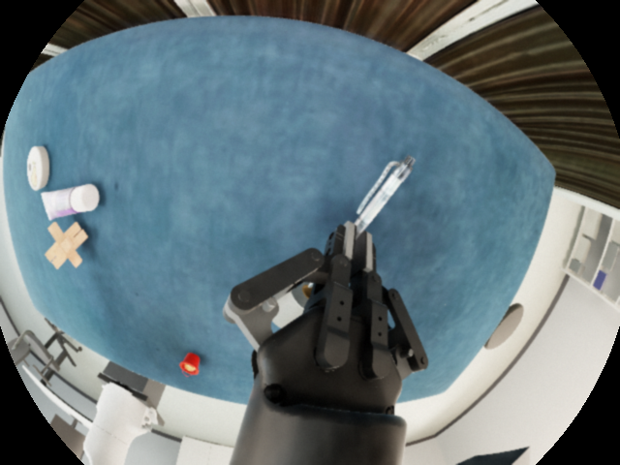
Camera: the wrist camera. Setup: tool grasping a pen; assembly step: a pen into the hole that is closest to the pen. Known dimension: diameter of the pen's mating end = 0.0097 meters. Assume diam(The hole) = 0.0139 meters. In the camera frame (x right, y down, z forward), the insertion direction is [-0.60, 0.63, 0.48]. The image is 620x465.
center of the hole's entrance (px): [309, 292]
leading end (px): [309, 286]
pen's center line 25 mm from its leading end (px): [323, 270]
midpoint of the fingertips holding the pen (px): [352, 240]
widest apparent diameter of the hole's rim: 14 px
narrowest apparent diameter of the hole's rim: 9 px
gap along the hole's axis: 7.5 mm
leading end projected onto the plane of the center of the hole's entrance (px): [304, 290]
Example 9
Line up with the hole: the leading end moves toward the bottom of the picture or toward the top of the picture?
down
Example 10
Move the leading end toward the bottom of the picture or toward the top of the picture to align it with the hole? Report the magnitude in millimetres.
3.9 mm down
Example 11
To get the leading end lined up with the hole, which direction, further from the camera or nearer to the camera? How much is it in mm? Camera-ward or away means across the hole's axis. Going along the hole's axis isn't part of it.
3.8 mm further
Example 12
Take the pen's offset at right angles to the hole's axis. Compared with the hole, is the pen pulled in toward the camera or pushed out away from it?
Pulled in
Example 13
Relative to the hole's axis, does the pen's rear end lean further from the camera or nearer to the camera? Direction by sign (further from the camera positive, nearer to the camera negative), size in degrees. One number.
-2
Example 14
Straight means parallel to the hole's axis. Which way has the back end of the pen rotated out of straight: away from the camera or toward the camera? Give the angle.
Toward the camera, 2°
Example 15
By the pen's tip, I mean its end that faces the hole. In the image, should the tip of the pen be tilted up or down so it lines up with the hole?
up
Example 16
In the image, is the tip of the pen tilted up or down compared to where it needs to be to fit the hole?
down
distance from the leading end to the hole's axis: 5.5 mm
